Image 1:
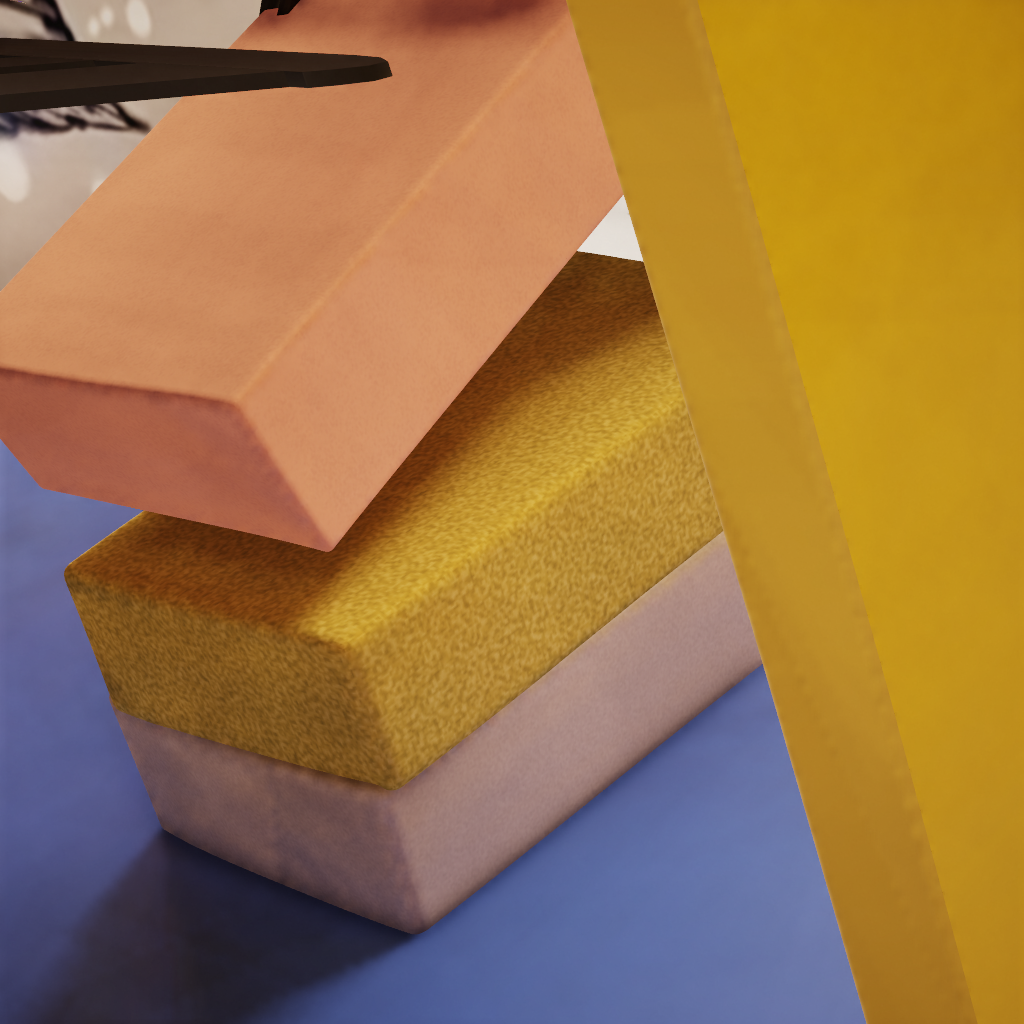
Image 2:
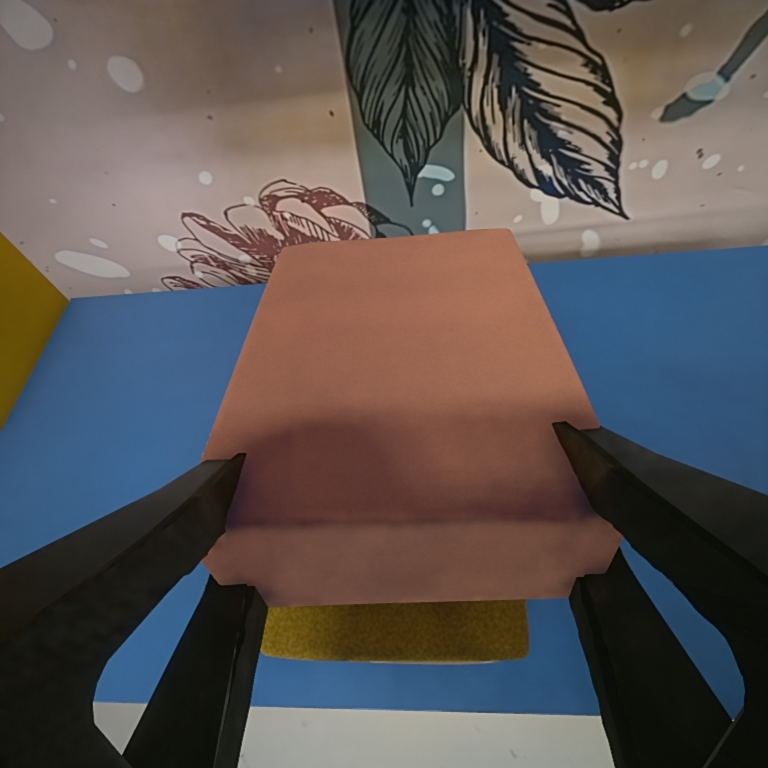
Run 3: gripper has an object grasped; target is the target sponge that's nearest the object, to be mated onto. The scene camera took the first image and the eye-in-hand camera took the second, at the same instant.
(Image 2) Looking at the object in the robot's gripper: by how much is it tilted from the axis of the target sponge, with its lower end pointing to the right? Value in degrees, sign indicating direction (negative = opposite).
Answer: -3

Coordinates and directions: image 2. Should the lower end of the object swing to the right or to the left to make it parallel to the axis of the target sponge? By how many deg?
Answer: 3° right

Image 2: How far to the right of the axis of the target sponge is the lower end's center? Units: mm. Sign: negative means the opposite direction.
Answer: 6

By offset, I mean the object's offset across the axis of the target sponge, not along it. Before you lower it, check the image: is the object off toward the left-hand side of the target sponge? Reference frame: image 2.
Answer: No

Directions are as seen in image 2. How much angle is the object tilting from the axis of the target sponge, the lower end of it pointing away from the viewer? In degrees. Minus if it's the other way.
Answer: -15

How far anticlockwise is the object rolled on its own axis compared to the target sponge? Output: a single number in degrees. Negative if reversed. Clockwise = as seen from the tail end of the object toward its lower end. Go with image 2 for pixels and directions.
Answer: 0
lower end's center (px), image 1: (371, 298)
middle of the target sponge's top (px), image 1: (440, 417)
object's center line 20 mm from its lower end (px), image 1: (308, 198)
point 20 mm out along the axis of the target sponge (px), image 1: (402, 302)
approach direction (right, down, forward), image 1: [0.28, 0.86, 0.43]
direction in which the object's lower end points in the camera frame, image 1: [0.44, 0.71, 0.56]
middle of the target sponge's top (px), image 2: (391, 452)
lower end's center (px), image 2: (406, 416)
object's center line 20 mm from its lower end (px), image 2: (399, 360)
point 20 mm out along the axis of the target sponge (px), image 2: (384, 421)
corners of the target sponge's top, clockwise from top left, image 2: (300, 322), (478, 307), (538, 659), (263, 665)
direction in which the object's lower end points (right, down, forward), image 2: [0.11, 0.73, 0.67]
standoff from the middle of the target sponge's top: 21 mm
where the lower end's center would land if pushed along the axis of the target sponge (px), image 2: (411, 448)
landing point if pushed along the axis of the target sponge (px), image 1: (410, 415)

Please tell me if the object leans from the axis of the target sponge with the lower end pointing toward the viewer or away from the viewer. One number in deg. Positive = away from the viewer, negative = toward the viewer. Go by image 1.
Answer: 9

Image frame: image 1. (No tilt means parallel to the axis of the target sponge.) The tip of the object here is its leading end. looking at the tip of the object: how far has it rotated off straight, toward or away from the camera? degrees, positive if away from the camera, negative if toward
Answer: +9°

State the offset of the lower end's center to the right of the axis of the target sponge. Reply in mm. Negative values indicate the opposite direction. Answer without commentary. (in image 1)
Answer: -4

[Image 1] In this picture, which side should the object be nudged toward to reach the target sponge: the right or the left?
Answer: It should be nudged toward the right.
